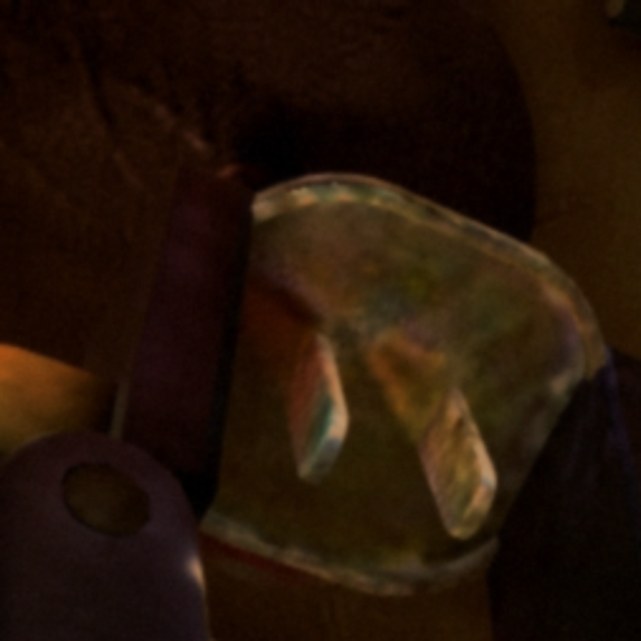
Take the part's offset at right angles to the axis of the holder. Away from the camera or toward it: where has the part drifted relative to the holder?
Toward it

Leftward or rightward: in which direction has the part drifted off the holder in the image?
Rightward

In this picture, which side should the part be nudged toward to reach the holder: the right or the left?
It should be nudged toward the left.

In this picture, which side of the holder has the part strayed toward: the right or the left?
It has strayed toward the right.

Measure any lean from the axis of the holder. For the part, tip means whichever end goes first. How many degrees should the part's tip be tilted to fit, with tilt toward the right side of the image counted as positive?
-2.0°

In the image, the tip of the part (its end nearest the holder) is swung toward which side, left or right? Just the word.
right

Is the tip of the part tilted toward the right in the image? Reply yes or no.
yes
